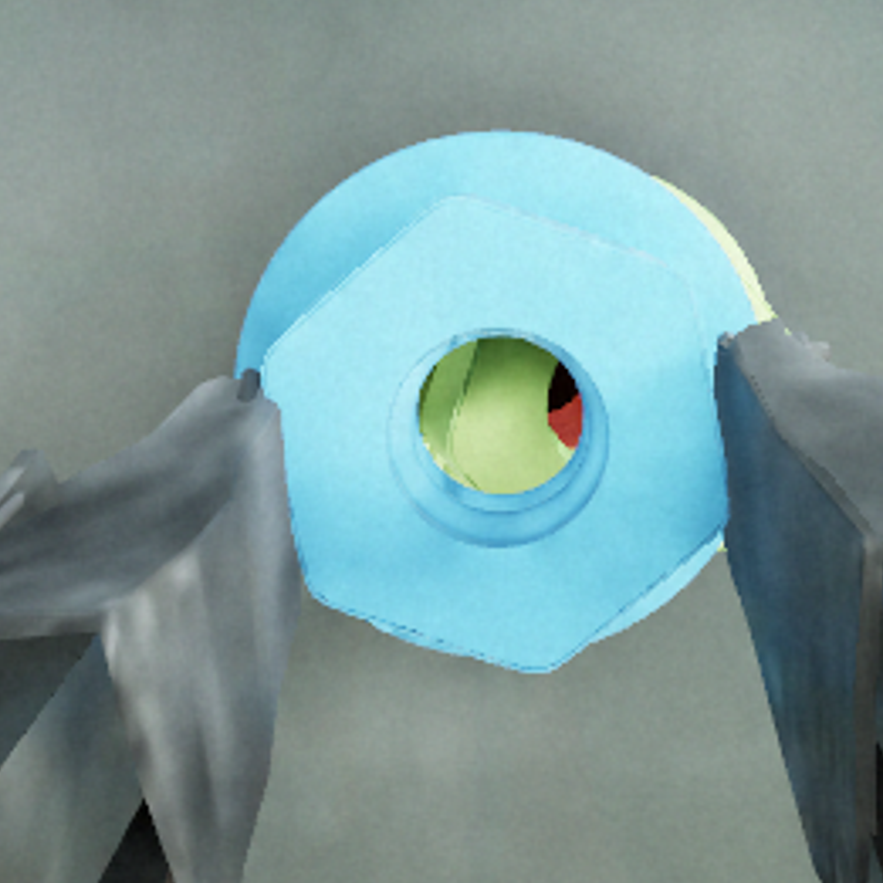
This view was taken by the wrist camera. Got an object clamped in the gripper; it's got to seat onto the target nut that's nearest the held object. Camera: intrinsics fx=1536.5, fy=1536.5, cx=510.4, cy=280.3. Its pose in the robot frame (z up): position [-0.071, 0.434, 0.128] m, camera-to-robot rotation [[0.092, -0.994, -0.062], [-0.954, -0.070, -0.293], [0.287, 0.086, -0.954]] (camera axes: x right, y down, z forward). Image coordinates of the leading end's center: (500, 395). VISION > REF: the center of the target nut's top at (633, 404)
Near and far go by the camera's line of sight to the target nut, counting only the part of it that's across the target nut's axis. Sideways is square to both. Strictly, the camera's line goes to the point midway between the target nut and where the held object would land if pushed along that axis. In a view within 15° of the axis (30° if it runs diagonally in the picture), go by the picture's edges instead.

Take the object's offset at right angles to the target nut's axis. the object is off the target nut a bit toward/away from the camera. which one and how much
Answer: toward, 11 mm

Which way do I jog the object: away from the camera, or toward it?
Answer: away

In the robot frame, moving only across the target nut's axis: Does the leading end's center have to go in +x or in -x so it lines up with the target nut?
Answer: -x

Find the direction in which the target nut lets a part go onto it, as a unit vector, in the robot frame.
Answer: [0.00, 0.00, -1.00]

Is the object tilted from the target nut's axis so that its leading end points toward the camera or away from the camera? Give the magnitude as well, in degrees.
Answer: away, 15°

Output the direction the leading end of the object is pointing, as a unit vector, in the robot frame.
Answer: [0.05, -0.29, -0.96]

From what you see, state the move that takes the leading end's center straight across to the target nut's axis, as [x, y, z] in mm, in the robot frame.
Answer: [-1.1, -11.9, 0.0]

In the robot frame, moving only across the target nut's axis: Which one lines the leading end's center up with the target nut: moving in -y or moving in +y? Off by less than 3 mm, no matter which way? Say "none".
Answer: -y

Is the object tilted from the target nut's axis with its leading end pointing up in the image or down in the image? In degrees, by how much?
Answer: up, 9°

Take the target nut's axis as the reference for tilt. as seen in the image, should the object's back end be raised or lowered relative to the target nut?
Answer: it should be raised.
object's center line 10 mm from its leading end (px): (498, 427)
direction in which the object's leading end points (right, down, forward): [0.01, -0.11, 0.99]
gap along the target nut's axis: 7 mm
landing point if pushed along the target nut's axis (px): (473, 380)
